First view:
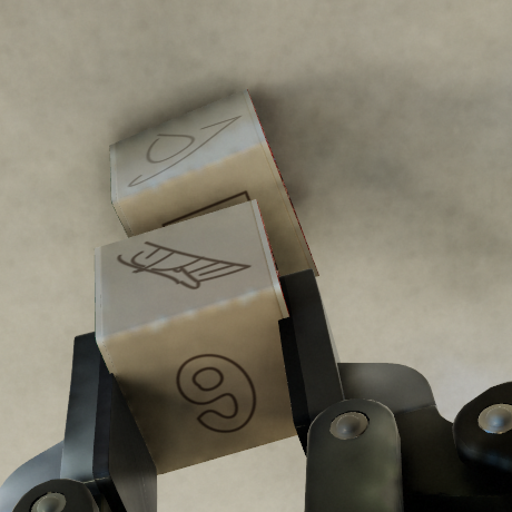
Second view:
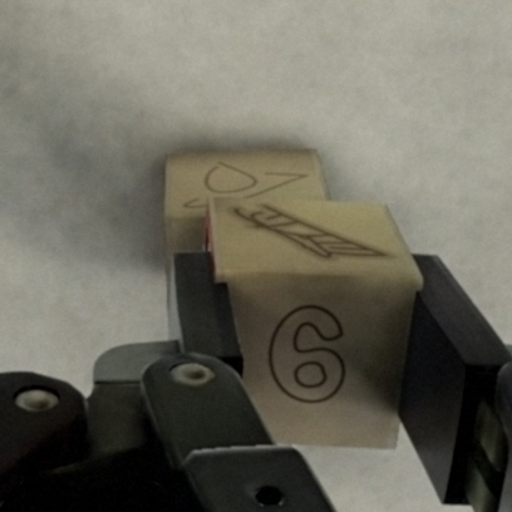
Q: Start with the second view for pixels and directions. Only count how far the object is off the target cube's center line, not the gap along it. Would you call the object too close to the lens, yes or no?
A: Yes

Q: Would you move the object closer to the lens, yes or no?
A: No

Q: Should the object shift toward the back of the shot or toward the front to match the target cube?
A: Toward the back

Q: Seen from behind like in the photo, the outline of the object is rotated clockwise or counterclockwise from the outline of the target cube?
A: clockwise

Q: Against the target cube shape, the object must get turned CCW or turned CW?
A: CCW

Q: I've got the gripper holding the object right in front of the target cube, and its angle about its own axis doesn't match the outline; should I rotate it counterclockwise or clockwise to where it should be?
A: Rotate it 5° counterclockwise.

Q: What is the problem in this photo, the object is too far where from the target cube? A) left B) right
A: B

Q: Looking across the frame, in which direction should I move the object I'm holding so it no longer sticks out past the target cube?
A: To the left.

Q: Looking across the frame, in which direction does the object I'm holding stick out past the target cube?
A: To the right.

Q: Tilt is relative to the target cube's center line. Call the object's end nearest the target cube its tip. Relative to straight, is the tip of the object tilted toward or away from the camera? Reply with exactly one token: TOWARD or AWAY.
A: AWAY

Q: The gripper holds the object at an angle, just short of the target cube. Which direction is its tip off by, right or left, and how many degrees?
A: Left, 2 degrees

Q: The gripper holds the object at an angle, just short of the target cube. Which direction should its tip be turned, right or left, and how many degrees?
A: Right, 2 degrees
